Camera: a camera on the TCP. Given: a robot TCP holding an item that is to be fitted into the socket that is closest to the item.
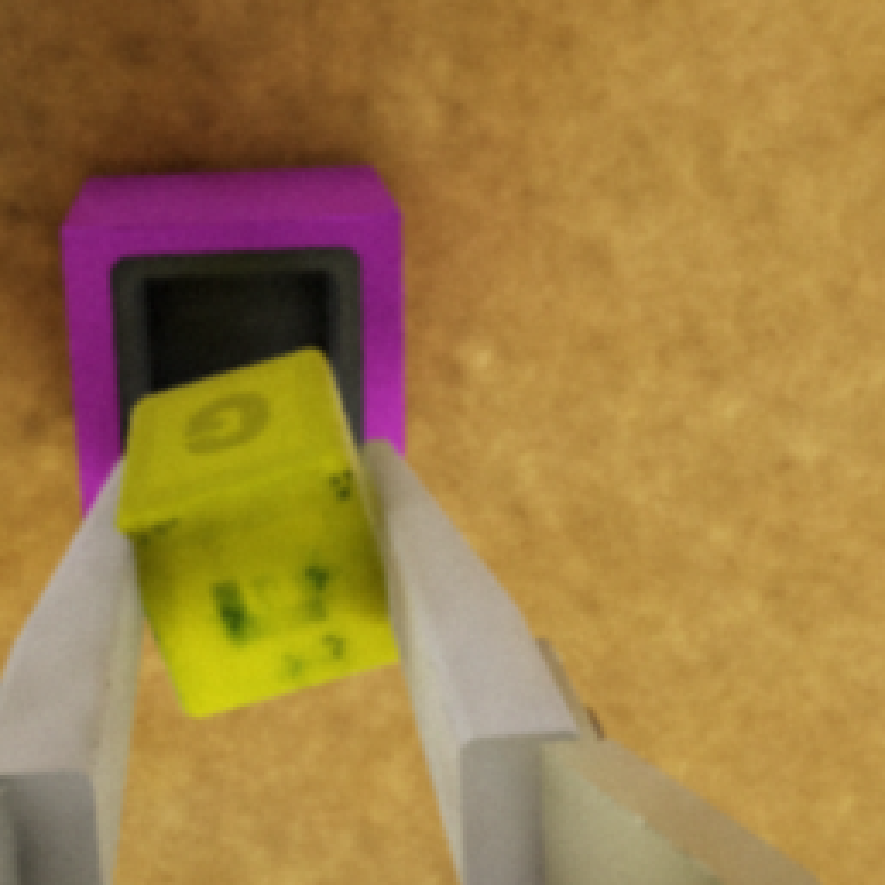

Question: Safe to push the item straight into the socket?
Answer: No. Twist the item 15.0 deg clockwise, as seen from its rear end. Move the item 0.19 cm left and 0.71 cm closer to the camera. Then push it straight in.
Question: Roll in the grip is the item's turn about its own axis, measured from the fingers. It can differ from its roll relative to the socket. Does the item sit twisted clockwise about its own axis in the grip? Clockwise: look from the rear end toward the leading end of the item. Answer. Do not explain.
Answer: no
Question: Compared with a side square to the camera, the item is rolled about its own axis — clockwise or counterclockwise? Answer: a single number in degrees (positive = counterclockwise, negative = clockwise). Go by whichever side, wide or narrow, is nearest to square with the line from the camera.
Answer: 13.6
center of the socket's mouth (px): (239, 368)
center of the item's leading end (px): (254, 453)
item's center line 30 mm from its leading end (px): (262, 568)
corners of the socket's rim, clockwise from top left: (133, 277), (338, 268), (342, 456), (145, 465)
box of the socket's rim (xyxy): [133, 268, 342, 465]
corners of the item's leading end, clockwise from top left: (132, 397), (319, 341), (373, 507), (192, 560)
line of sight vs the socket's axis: 27.0 deg
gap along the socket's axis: 1.94 cm
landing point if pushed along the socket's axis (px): (251, 400)
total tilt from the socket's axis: 1.7 deg
